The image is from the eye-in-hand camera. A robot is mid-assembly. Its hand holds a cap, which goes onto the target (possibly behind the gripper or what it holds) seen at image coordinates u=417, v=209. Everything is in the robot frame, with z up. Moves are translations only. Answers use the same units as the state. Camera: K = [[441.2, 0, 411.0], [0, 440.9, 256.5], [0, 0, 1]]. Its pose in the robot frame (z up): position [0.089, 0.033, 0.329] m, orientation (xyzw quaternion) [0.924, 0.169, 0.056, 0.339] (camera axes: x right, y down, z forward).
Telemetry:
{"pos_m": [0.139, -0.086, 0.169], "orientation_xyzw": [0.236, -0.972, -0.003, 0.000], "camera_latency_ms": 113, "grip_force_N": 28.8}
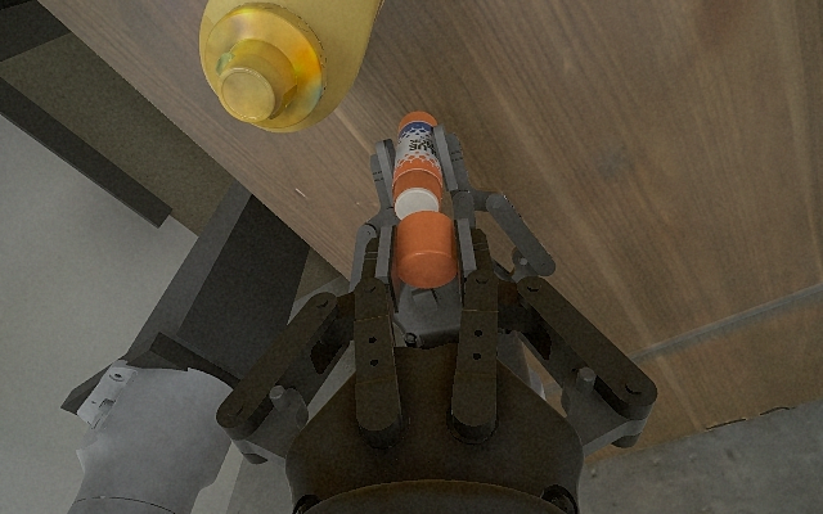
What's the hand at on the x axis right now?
0.139
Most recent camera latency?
113 ms
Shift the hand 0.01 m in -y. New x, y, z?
[0.139, -0.096, 0.169]
